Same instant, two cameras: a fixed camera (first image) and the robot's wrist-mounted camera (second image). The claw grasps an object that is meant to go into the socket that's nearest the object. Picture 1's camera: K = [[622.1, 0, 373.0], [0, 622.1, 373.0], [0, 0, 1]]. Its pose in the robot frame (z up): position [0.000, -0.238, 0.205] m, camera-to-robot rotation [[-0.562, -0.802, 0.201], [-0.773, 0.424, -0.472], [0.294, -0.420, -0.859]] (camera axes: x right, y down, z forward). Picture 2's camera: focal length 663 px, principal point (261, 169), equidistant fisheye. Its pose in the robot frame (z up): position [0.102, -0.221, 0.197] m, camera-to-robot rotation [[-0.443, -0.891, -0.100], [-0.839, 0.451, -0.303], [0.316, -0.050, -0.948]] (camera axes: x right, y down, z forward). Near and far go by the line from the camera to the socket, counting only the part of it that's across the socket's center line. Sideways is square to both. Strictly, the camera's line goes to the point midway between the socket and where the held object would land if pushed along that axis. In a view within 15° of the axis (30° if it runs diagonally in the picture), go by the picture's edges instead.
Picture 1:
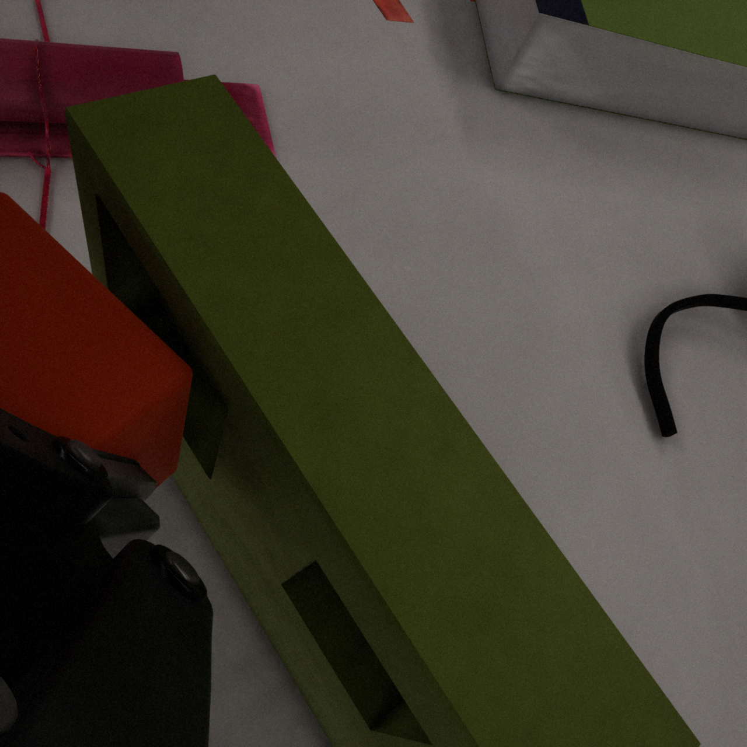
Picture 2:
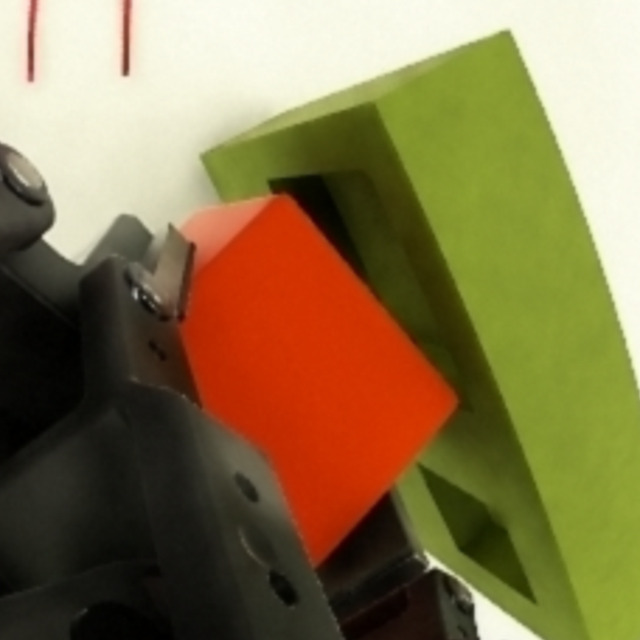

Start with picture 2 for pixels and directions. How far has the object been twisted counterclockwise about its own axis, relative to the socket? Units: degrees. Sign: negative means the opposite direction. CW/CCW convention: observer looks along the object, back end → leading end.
1

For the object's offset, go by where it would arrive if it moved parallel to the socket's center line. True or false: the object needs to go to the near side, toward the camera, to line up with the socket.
False

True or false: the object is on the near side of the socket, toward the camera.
True

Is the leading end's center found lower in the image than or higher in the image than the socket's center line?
Higher

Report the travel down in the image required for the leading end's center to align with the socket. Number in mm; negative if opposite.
2.9

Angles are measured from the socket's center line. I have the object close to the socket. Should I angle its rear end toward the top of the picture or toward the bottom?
Top

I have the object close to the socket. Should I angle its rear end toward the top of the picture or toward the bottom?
Top
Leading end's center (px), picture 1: (103, 346)
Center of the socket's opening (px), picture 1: (159, 353)
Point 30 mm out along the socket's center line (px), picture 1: (17, 415)
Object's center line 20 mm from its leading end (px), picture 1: (15, 404)
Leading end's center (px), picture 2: (319, 294)
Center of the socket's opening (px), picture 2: (360, 285)
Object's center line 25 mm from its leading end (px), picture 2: (229, 388)
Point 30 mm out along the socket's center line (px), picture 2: (236, 363)
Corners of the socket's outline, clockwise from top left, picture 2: (265, 179), (366, 168), (476, 415), (355, 360)
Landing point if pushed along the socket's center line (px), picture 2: (360, 268)
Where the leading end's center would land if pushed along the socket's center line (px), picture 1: (149, 327)

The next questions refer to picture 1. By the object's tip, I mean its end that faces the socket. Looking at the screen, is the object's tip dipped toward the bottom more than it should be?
No

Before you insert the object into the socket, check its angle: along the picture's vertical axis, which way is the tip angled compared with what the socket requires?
Up
